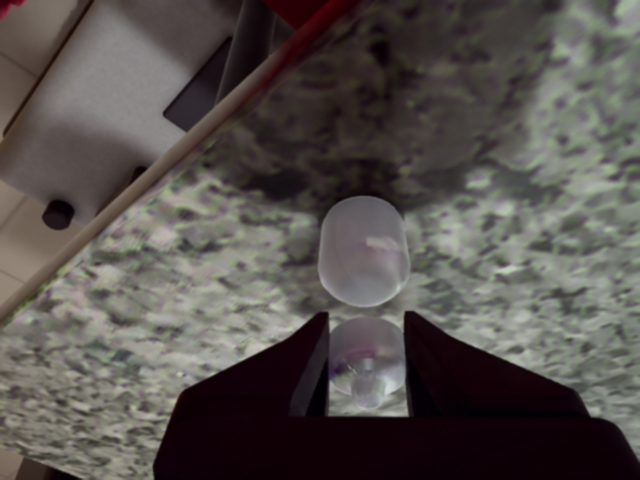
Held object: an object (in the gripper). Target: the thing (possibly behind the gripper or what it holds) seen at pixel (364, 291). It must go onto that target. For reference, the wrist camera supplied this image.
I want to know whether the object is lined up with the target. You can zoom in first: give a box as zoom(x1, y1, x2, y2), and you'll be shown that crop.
zoom(260, 260, 480, 480)
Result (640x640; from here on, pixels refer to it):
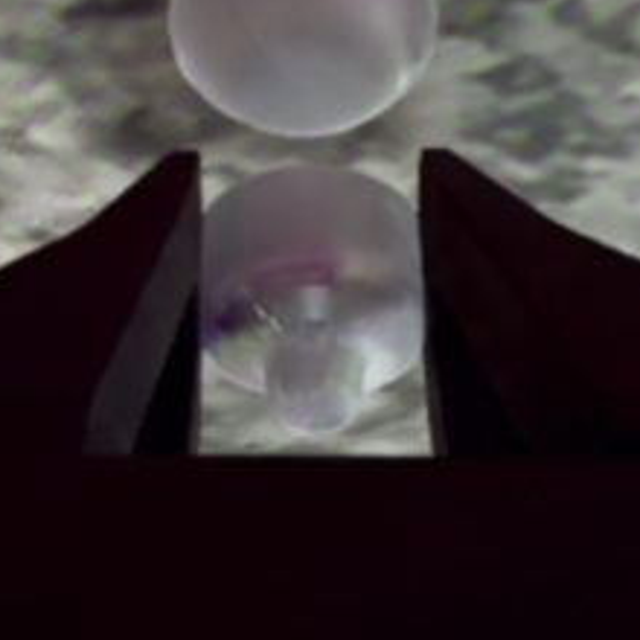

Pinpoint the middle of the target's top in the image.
(304, 91)

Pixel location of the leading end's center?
(309, 231)

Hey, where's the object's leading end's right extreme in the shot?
(423, 229)

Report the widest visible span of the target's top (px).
158

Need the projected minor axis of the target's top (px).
103

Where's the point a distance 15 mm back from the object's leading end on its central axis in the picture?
(313, 359)

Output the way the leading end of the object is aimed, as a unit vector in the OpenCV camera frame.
[0.03, -0.69, 0.72]

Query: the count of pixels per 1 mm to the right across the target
9.4

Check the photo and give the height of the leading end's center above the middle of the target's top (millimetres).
17.2

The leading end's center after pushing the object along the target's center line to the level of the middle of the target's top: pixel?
(305, 101)

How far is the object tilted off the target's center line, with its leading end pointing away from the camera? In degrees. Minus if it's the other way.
1

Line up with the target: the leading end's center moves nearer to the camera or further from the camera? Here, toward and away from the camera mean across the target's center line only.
Nearer

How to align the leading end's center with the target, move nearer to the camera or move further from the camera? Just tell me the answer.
Nearer
